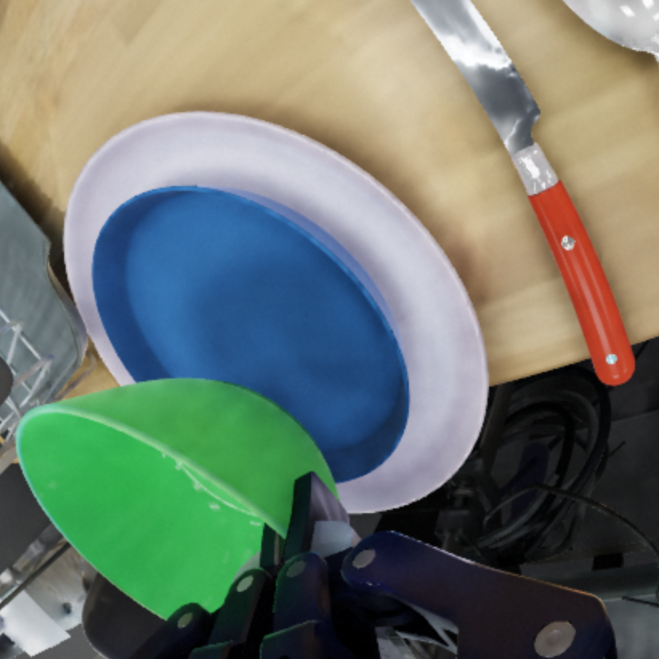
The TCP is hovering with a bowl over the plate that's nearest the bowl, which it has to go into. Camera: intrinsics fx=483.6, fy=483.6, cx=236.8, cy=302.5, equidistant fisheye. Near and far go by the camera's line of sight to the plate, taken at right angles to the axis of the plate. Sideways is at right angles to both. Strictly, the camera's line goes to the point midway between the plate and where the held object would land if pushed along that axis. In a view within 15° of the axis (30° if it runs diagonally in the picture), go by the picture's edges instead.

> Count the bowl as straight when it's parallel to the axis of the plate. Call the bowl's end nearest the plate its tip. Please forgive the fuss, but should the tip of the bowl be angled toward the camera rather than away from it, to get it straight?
Yes

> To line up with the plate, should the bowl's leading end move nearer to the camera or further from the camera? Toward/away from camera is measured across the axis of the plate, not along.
nearer

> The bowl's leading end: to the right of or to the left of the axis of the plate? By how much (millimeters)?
right, 32.9 mm

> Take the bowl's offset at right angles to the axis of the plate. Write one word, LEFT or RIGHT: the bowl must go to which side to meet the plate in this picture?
LEFT
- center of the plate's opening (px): (227, 362)
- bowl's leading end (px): (241, 452)
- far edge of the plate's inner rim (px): (183, 430)
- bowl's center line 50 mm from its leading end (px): (186, 529)
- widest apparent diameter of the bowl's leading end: 180 px
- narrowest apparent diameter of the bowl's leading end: 106 px
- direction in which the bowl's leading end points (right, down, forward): [0.47, -0.46, 0.75]
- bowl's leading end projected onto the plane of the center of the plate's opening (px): (271, 411)
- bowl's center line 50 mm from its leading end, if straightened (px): (182, 531)
